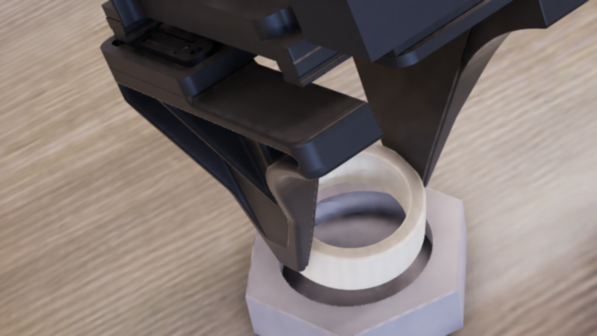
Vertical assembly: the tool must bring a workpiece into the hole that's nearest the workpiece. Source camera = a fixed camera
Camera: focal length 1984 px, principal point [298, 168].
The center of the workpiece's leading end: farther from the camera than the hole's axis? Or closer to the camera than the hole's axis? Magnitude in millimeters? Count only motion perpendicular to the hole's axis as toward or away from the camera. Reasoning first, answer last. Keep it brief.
Leading end at [351, 228], hole at [354, 247]
Gap along the axis ≈ 7.8 mm
Pushed straight in, it lands at [355, 247]
Its miss has a component of 0.1 px farther from the camera
Scale that way ≈ 2.5 px/mm
Offset = 0.1 / 2.5 = 0.0 mm
Final answer: 0.0 mm
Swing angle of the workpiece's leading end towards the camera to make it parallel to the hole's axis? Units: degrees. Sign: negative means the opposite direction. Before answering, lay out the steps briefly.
If it were straight, the workpiece would be seen about 44° from end-on
It's seen about 35° from end-on
Its tail end leans 44 - 35 = 9° closer to the camera, so its leading end points farther from the camera
Final answer: 9
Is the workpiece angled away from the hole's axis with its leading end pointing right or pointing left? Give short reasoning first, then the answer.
Leading end at [351, 228]
10 mm back along its center line: [351, 208]
If it were straight, that would be at [347, 204]
The difference has a component of 3.5 px right
At about 3.53 px/mm, that's 3.5 / 3.53 = 1.0 mm
Its tail end leans asin(1.0 / 10) = 6° that way, so its leading end points left
Final answer: Left
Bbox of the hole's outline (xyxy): [278, 190, 432, 306]
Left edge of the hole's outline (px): [277, 261]
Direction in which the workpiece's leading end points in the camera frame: [0.03, 0.60, 0.80]
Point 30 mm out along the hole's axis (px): [341, 174]
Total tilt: 11°
